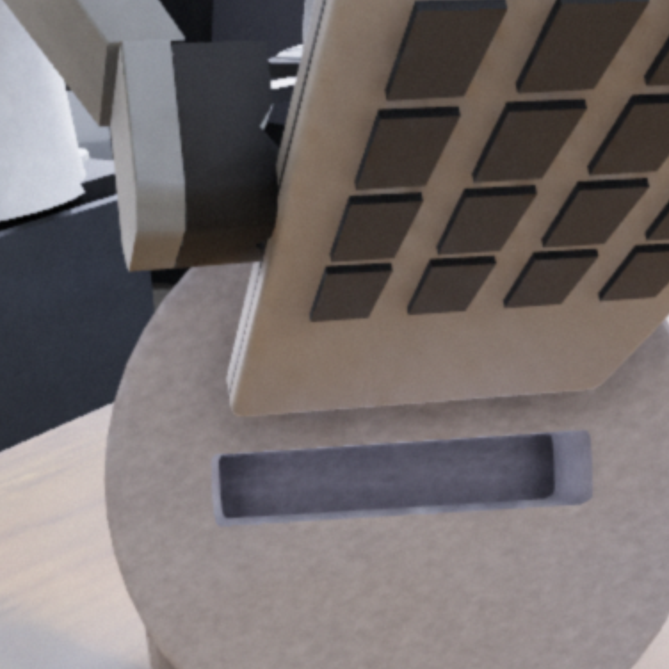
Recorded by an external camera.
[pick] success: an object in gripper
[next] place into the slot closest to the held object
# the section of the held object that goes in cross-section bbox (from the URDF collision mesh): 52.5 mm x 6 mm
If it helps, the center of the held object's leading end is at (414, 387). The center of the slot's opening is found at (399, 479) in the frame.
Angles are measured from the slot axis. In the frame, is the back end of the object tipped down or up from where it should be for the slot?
up

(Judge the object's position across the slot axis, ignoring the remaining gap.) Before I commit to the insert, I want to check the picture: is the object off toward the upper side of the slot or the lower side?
It's off toward the upper side in the picture.

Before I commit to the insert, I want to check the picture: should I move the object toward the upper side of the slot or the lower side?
Move it toward the lower side in the picture.

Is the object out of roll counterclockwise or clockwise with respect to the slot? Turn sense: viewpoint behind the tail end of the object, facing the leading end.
Counterclockwise

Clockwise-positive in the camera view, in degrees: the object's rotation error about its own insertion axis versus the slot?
-3°

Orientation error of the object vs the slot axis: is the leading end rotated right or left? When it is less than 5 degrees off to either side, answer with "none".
Left

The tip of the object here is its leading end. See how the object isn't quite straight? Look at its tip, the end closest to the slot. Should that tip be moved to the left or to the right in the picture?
Right

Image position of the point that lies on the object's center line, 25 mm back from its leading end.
(465, 300)

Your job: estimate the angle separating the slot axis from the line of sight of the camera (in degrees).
5

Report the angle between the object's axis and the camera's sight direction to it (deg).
27

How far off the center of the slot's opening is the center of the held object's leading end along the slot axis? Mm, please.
Unclear from nearly end-on: roughly 14 to 35 mm. A look from the side would settle it.

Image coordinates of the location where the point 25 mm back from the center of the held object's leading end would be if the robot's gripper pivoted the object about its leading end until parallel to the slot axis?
(437, 375)

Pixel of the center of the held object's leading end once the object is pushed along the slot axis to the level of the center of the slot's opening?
(399, 394)
